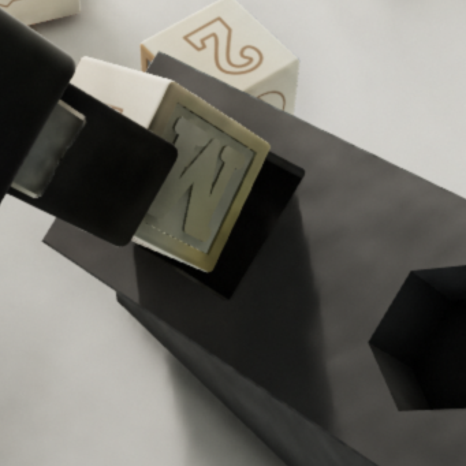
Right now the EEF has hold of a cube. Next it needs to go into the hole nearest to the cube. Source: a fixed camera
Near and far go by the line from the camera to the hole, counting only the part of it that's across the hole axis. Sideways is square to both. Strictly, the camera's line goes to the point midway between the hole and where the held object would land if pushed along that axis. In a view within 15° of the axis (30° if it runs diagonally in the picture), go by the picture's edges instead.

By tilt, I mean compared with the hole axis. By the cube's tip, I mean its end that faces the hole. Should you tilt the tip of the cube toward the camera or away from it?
away
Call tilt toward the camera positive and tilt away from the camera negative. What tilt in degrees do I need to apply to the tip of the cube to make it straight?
-5°
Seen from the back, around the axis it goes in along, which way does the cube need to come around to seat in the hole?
Clockwise
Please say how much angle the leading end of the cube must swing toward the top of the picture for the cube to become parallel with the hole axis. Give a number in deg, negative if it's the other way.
-2
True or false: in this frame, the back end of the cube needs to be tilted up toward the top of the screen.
True
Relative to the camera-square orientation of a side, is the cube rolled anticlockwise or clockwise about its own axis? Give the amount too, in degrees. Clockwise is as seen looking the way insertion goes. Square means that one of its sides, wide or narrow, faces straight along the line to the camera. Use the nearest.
6 degrees anticlockwise
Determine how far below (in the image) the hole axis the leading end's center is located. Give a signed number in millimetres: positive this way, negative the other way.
-0.4
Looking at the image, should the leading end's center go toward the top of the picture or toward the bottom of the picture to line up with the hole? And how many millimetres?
0.4 mm down
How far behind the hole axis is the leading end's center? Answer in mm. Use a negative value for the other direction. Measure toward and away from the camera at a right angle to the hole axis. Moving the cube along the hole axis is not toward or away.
4.1
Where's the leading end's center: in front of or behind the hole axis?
behind
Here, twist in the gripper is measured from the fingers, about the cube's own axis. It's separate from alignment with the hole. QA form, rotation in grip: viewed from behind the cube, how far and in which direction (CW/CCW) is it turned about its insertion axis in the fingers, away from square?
7° CCW
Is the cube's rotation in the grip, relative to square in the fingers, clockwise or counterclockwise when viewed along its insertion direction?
Counterclockwise
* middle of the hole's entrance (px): (216, 207)
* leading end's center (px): (197, 193)
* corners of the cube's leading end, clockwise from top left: (183, 117), (274, 145), (212, 275), (125, 238)
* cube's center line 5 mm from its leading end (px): (181, 184)
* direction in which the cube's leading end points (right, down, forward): [0.53, 0.31, 0.79]
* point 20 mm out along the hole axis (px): (157, 169)
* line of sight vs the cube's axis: 50 degrees
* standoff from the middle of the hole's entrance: 3.1 mm
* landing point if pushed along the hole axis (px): (206, 198)
